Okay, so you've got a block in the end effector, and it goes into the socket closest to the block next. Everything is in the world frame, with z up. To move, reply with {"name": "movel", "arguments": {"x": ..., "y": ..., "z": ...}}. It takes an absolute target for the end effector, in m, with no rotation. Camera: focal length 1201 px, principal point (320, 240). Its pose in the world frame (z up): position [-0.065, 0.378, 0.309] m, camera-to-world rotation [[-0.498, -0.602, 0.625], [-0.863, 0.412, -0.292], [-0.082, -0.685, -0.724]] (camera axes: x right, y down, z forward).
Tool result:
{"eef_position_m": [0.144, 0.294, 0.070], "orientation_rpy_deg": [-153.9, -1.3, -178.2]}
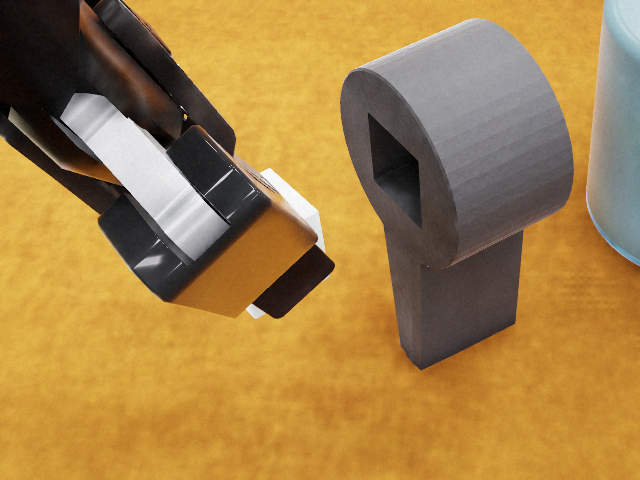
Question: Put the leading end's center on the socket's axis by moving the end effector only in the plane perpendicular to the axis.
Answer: {"name": "movel", "arguments": {"x": 0.138, "y": 0.294, "z": 0.079}}
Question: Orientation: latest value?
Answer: [-153.9, -1.3, -178.2]
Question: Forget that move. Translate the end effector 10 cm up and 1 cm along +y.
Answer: {"name": "movel", "arguments": {"x": 0.144, "y": 0.304, "z": 0.170}}
